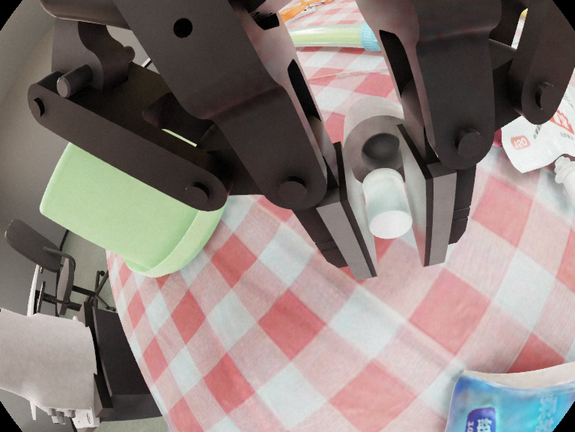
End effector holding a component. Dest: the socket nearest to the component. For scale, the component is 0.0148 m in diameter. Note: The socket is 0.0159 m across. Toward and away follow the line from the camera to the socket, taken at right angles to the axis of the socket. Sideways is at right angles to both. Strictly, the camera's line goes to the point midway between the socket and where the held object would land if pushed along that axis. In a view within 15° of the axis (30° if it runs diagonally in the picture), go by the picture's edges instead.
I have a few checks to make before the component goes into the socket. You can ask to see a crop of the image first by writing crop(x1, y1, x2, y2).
crop(290, 110, 460, 280)
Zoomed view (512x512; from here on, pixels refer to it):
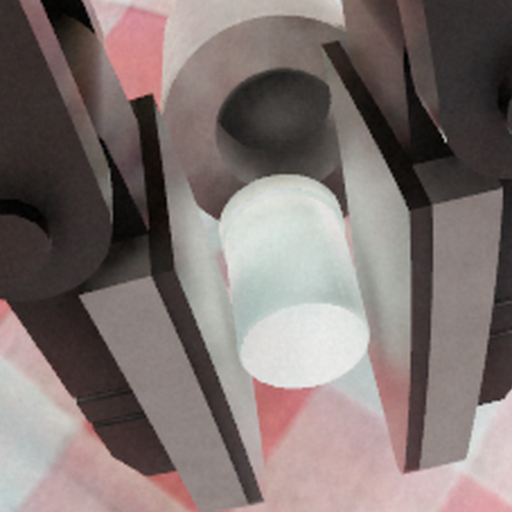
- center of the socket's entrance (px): [282, 133]
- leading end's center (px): [280, 224]
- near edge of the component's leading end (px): [268, 175]
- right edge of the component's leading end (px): [340, 210]
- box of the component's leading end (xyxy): [219, 173, 341, 269]
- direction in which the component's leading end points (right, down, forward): [0.14, -0.75, 0.65]
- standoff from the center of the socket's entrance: 4.0 mm
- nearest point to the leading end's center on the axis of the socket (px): [287, 148]
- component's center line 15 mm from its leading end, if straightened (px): [295, 304]
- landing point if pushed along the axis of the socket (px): [277, 206]
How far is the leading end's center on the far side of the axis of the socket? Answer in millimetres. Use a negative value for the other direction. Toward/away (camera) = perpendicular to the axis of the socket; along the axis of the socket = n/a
9.4
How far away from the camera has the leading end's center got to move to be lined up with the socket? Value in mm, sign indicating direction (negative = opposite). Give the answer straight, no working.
-9.4
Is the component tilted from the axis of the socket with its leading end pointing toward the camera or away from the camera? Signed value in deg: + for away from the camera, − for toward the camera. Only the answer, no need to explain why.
-9
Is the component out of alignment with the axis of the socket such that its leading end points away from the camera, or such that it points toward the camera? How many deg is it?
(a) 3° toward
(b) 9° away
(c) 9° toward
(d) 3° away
c
